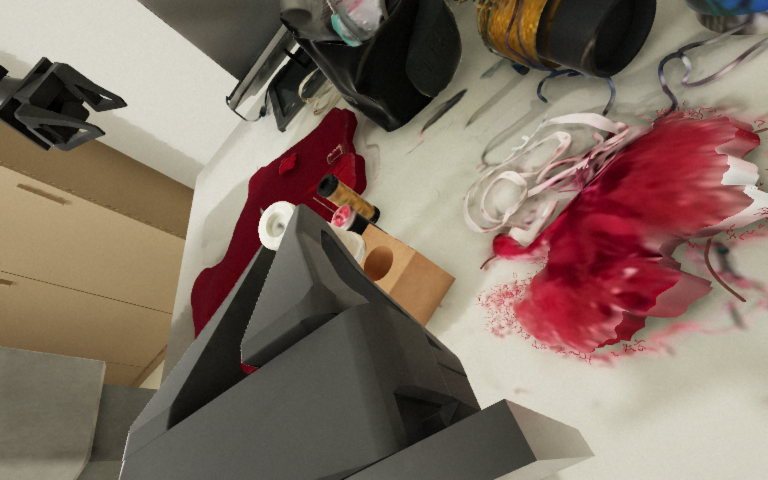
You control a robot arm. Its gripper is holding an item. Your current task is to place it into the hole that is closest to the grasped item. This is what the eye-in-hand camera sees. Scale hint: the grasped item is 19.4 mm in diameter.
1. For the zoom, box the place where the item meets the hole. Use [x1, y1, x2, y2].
[200, 90, 450, 340]
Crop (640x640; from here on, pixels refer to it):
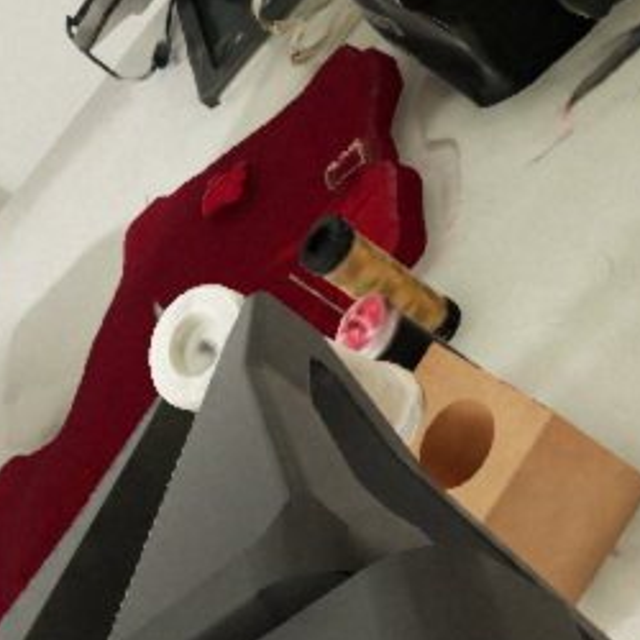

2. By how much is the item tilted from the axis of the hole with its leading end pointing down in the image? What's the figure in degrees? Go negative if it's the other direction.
-6

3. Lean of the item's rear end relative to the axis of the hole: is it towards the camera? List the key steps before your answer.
If it were straight, the item would be seen about 53° from end-on
It's seen about 32° from end-on
Its rear end leans 53 - 32 = 21° towards the camera, so its leading end points away from the camera
Answer: yes

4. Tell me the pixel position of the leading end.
(387, 411)

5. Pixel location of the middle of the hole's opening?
(455, 442)

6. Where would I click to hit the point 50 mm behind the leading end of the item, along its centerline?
(226, 355)

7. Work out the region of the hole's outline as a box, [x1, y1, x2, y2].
[419, 397, 494, 489]

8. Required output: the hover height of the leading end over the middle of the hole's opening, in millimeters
23.3 mm

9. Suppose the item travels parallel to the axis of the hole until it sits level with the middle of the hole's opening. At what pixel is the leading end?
(457, 451)
